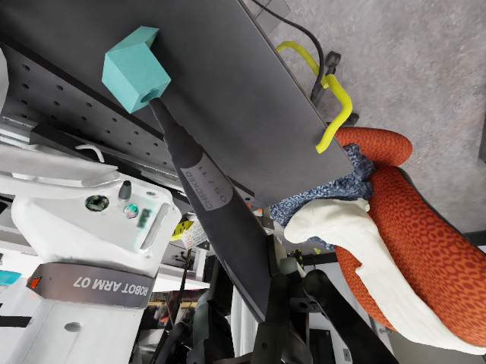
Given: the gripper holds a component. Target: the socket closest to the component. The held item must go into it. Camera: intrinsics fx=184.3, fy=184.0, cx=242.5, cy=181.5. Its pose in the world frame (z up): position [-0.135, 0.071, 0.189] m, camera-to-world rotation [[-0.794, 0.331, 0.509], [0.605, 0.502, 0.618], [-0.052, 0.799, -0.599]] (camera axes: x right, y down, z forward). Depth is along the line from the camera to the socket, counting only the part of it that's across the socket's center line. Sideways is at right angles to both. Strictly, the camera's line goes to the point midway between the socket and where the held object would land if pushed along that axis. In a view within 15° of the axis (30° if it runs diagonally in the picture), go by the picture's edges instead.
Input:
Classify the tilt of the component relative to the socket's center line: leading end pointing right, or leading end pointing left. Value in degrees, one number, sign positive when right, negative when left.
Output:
7
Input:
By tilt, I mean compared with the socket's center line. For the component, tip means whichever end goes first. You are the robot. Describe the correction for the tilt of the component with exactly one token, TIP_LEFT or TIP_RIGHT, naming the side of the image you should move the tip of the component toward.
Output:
TIP_LEFT
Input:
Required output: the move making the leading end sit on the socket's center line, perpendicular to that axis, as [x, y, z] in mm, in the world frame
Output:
[0.0, -0.3, 0.7]
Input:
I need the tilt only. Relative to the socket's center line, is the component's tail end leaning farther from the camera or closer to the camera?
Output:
Closer
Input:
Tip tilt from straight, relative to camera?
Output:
17° away from the camera.
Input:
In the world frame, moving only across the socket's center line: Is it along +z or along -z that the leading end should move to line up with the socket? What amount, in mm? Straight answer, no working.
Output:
1 mm +z
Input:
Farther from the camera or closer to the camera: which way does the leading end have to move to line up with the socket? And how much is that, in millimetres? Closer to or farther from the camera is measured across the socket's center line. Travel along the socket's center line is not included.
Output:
Can't tell exactly from this view: probably between 6 mm closer and 7 mm farther. I'd look again from closer, or from another side.
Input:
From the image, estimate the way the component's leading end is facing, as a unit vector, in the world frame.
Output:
[0.09, -0.78, -0.62]
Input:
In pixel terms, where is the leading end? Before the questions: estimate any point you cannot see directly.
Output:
[154, 101]
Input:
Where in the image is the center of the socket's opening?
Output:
[150, 96]
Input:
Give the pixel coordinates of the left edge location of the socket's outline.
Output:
[140, 102]
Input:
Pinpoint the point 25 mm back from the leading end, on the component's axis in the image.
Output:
[171, 128]
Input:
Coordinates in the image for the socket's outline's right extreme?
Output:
[159, 89]
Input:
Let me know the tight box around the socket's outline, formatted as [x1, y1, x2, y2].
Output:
[140, 89, 159, 102]
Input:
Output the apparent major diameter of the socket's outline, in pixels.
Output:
23
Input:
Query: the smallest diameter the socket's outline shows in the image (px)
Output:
6
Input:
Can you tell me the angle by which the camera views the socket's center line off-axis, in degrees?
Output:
77
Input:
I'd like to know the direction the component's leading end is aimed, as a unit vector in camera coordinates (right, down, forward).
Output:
[-0.51, -0.86, -0.06]
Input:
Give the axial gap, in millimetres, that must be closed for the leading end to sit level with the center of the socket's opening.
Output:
5 mm
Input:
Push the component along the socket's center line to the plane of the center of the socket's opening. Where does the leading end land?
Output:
[150, 95]
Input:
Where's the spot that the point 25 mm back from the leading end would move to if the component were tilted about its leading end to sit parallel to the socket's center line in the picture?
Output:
[176, 128]
